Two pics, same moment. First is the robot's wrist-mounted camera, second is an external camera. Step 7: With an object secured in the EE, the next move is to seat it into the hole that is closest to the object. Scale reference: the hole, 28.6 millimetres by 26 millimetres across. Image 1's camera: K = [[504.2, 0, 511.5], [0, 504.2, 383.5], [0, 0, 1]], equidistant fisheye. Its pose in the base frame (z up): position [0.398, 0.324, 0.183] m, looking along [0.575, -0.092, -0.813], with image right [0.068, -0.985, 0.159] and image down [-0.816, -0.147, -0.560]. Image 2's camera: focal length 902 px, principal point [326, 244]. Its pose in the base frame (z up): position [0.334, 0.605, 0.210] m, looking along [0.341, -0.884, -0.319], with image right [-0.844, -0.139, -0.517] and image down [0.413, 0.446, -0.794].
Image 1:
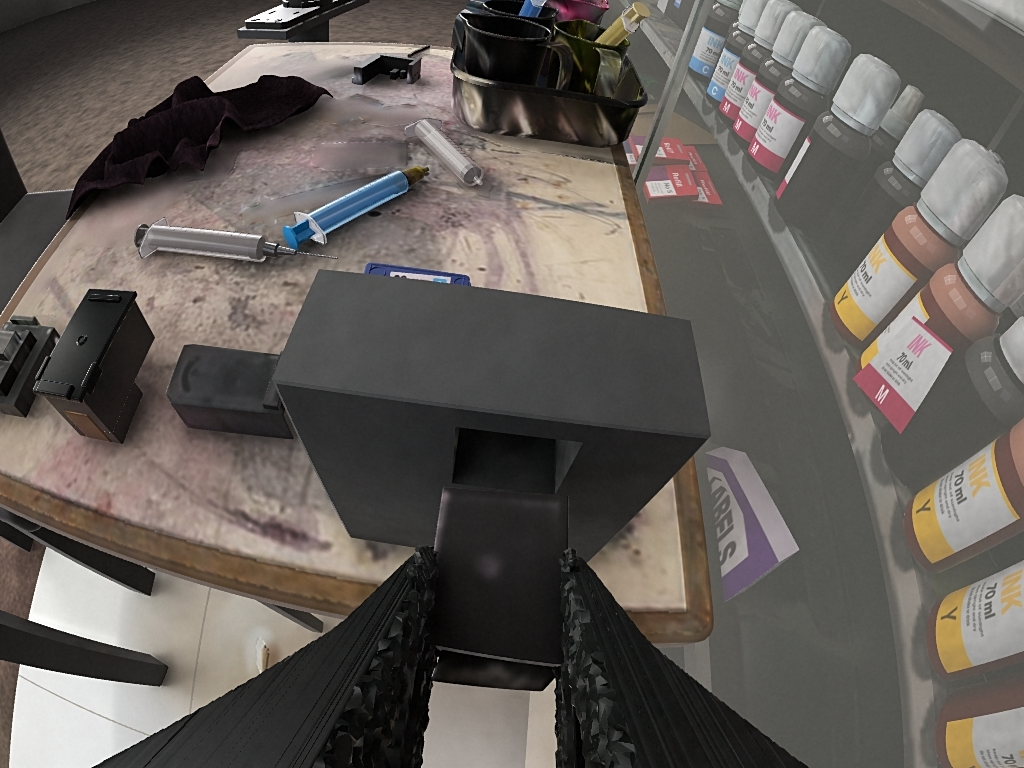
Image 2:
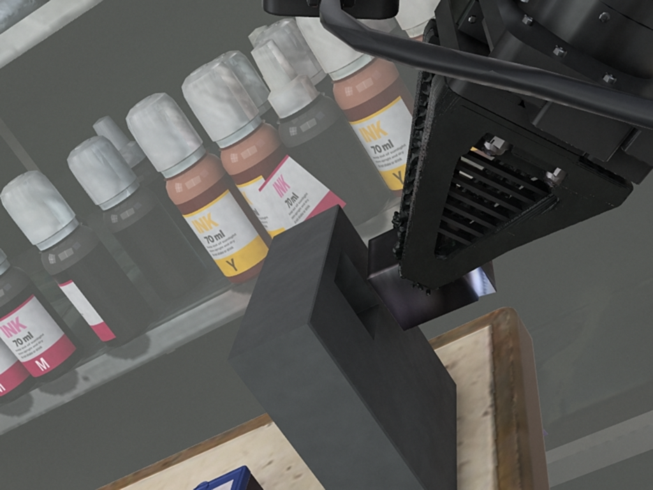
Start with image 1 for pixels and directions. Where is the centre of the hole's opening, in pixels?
[510, 465]
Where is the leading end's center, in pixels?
[506, 513]
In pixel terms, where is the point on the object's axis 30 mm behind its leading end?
[493, 650]
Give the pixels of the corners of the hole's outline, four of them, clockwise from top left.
[455, 426], [583, 442], [554, 495], [451, 483]
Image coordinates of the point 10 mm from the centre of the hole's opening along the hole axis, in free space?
[507, 506]
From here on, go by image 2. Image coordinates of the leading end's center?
[385, 285]
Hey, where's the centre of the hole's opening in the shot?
[357, 293]
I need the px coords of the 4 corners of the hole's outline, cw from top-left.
[341, 247], [379, 303], [374, 340], [333, 281]
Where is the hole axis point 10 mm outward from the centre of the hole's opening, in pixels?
[380, 282]
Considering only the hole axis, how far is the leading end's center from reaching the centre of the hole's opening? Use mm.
11.0 mm
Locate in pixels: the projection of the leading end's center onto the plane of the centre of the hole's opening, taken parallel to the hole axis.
[360, 297]
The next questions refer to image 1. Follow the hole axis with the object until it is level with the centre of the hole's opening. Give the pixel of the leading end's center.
[510, 469]
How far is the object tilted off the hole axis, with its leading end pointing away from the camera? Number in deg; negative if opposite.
-1
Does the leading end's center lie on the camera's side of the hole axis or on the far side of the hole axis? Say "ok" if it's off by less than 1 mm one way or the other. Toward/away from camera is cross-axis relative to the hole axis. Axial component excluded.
Far side
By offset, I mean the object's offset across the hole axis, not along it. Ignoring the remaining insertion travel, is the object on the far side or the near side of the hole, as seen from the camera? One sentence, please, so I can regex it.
It is on the far side.
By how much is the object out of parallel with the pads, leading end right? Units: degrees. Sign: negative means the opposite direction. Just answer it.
2
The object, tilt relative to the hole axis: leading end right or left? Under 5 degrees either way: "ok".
ok
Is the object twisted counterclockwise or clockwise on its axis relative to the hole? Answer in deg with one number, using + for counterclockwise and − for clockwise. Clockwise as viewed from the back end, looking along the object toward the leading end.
8
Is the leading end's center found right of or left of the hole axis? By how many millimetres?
Left, 0.1 mm
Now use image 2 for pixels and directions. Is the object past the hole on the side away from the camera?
Yes
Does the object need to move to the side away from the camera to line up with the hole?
No
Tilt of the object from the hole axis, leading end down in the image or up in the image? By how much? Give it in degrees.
Up, 1 degree
